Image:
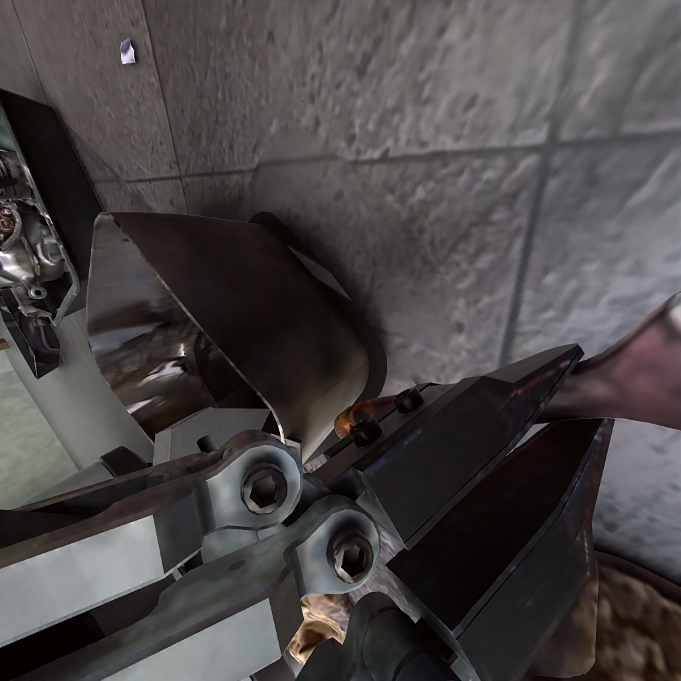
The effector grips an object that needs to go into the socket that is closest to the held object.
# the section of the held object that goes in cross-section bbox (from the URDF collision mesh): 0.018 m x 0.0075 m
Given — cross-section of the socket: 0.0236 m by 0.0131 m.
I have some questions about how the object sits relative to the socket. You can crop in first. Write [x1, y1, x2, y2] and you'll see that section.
[170, 300, 450, 580]
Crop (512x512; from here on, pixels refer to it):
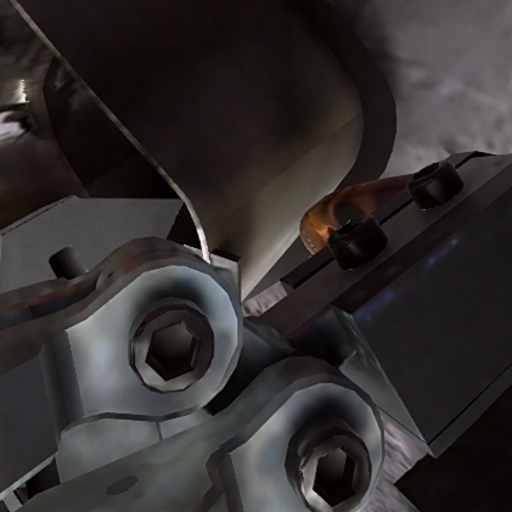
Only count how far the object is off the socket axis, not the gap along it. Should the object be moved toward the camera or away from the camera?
away from the camera
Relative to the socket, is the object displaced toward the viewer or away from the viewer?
Toward the viewer
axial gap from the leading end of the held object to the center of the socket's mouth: 173 mm
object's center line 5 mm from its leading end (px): [323, 233]
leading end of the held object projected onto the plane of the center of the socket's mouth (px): [65, 274]
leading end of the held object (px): [311, 235]
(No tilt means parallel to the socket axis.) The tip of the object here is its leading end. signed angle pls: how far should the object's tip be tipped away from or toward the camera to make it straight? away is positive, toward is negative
-7.1°
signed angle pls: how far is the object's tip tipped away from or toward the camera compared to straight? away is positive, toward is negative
+7.1°
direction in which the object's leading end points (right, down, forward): [-0.54, 0.30, 0.78]
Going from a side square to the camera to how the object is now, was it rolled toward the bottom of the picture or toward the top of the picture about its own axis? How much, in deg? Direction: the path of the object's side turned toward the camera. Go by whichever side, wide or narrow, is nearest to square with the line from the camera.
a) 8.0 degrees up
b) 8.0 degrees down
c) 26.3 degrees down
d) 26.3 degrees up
c
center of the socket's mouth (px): [72, 273]
